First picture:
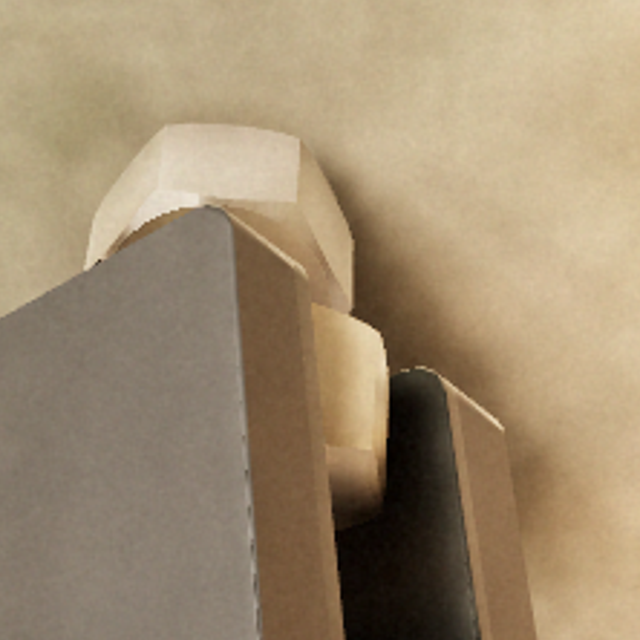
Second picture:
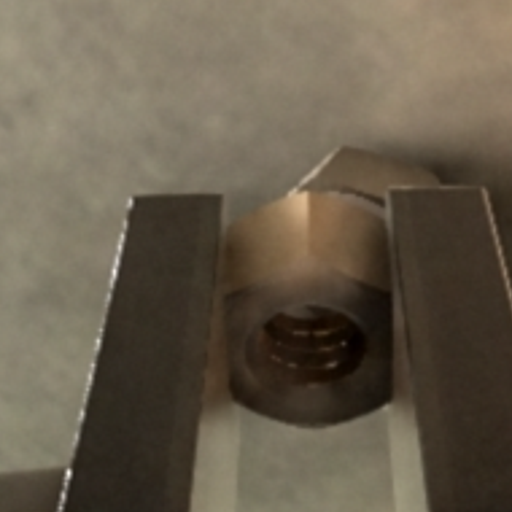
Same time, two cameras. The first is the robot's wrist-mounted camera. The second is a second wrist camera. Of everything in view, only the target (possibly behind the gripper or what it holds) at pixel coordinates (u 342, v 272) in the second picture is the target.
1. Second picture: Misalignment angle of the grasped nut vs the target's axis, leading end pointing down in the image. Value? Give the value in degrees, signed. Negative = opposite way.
-14
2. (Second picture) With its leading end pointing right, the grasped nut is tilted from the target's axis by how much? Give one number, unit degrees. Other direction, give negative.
-18
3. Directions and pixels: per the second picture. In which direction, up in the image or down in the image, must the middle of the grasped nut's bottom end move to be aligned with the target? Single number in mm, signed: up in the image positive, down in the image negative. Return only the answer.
-3.4
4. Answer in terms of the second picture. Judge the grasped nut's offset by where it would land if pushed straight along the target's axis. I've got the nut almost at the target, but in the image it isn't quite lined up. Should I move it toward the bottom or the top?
bottom
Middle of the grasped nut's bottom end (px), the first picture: (257, 358)
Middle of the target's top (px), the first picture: (217, 302)
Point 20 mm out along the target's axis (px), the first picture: (194, 522)
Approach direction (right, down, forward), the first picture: [0.07, -0.61, 0.79]
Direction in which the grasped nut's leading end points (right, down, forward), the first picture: [0.08, -0.87, 0.49]
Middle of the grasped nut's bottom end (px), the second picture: (310, 273)
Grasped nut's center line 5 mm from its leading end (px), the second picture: (310, 318)
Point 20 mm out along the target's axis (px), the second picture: (256, 386)
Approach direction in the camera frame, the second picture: [0.42, -0.33, 0.85]
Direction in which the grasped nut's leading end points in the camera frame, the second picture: [0.10, -0.58, 0.81]
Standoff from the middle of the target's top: 8.2 mm
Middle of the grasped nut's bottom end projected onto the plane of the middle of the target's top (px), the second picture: (342, 232)
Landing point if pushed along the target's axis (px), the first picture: (263, 275)
